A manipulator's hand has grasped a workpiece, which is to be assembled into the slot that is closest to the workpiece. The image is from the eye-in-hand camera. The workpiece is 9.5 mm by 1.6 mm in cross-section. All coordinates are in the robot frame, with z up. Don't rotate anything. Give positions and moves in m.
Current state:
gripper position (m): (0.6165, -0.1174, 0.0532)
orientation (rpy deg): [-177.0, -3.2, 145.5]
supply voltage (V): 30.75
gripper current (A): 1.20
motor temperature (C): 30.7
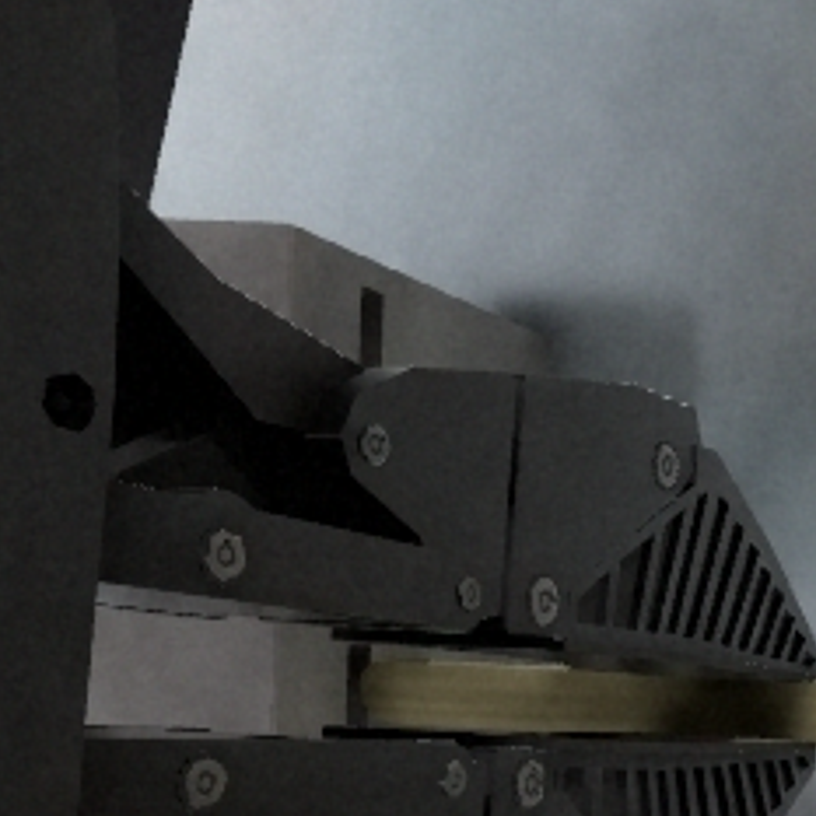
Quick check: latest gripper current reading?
1.20 A
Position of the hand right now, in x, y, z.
(0.6165, -0.1174, 0.0532)
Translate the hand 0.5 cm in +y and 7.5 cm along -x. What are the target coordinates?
(0.5415, -0.1124, 0.0532)
